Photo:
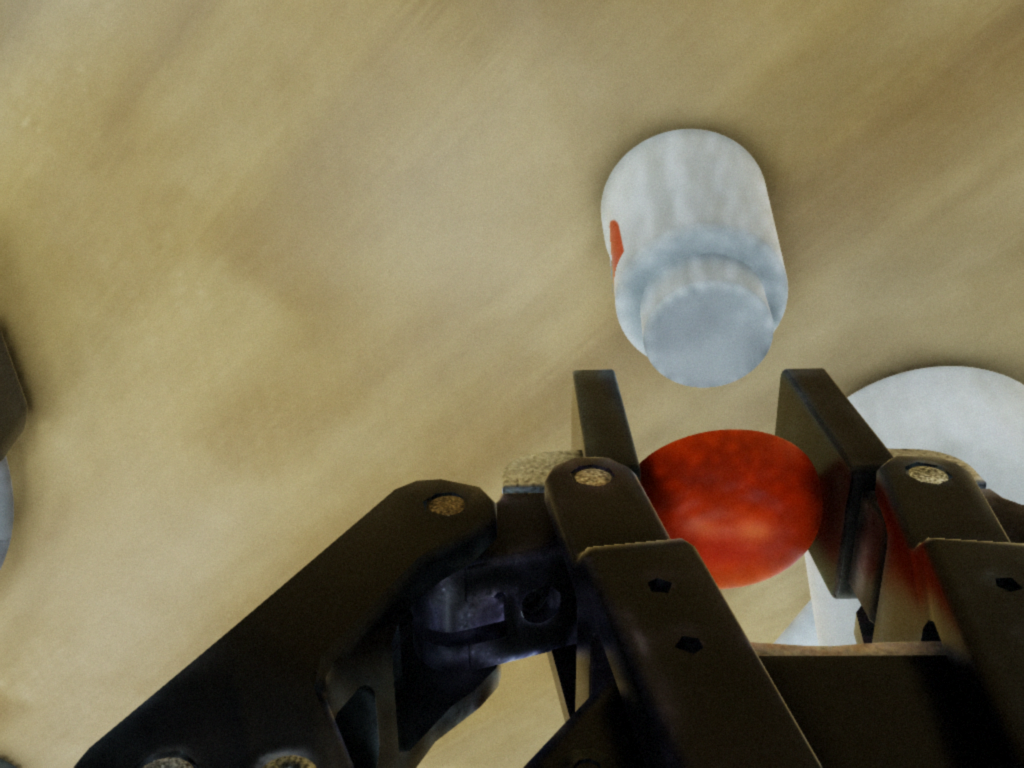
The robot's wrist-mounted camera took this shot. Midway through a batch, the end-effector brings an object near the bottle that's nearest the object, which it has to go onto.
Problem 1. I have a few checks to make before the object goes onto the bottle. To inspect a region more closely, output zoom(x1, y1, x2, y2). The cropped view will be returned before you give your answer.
zoom(460, 200, 930, 670)
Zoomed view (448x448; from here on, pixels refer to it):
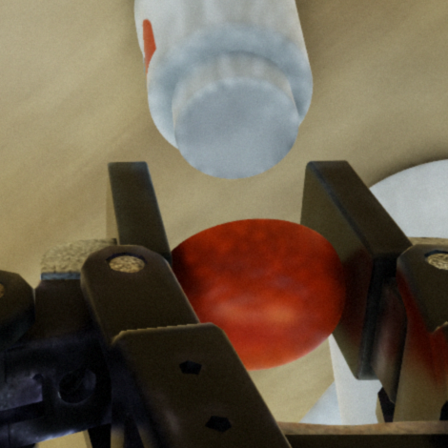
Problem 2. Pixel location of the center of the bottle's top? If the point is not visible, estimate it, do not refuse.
[236, 131]
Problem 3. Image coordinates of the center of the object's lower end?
[245, 278]
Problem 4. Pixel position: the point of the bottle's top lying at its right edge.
[300, 120]
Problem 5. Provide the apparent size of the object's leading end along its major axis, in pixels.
188
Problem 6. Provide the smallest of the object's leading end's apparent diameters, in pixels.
114
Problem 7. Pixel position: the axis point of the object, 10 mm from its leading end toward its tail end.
[256, 329]
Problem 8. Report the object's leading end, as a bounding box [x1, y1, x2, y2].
[153, 216, 339, 332]
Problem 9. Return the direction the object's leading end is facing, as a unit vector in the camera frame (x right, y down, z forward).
[-0.01, -0.71, 0.71]
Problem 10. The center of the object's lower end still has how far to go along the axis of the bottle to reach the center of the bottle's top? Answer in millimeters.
27 mm
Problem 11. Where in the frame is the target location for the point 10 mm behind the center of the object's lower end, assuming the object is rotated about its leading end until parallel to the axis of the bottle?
[253, 323]
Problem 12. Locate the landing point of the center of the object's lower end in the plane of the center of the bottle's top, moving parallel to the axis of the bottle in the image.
[228, 177]
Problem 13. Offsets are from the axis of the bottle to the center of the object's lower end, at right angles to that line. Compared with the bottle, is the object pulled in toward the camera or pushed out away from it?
Pushed out
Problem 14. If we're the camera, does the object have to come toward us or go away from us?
toward us
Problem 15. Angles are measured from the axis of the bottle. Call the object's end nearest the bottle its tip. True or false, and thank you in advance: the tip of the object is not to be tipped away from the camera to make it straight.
False
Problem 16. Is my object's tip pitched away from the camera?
No.
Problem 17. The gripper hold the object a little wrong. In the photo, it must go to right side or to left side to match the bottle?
Right side
